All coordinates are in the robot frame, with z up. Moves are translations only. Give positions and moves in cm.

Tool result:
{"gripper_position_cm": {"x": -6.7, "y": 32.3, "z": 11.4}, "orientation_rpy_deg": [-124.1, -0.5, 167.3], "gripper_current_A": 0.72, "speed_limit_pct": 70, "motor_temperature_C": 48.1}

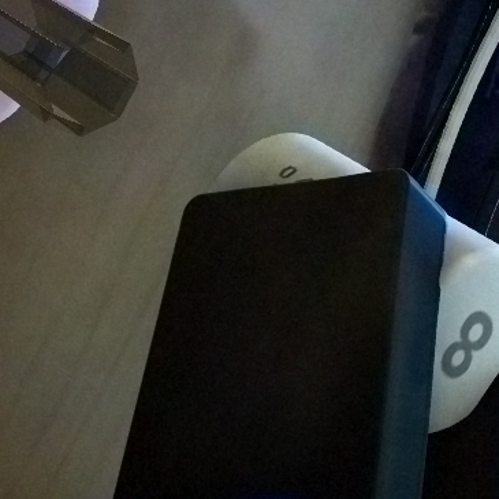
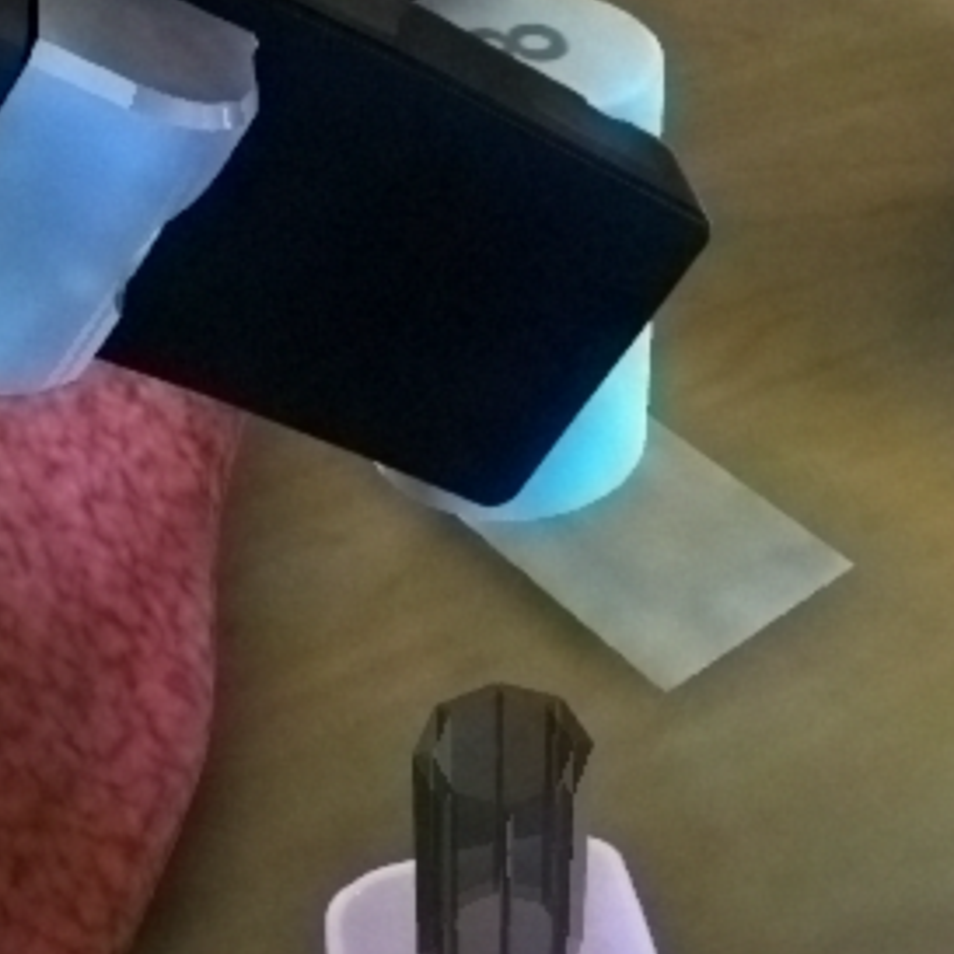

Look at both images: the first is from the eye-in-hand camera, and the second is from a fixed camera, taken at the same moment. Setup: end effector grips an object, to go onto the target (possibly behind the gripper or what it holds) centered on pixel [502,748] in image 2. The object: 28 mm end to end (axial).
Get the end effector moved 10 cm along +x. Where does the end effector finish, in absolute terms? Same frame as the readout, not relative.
{"x": 3.3, "y": 32.3, "z": 11.4}
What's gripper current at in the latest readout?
0.72 A
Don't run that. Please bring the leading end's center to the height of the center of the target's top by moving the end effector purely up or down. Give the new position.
{"x": -6.7, "y": 32.3, "z": 8.1}
